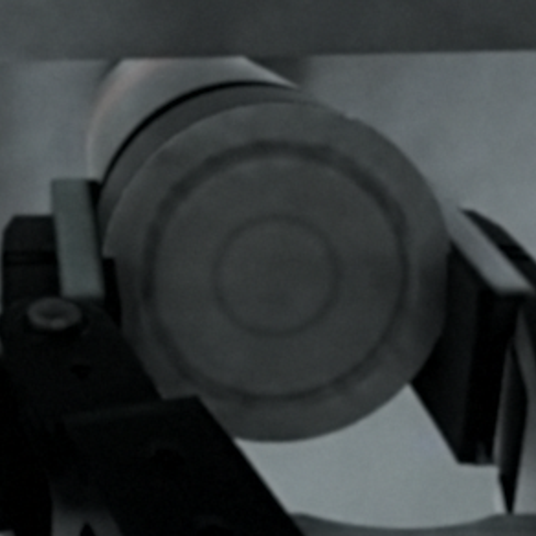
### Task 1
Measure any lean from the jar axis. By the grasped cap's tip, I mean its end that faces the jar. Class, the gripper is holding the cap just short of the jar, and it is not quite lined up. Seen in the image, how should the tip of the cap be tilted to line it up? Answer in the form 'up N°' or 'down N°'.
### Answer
down 3°
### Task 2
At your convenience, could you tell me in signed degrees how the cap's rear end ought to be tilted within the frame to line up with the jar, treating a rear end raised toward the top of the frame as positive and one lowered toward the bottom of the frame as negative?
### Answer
+3°
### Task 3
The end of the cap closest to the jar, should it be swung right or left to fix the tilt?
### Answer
It should be swung right.
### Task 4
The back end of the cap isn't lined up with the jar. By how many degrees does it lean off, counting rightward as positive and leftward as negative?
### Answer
+3°
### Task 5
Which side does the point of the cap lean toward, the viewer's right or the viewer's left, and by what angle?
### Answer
The viewer's left, 3°
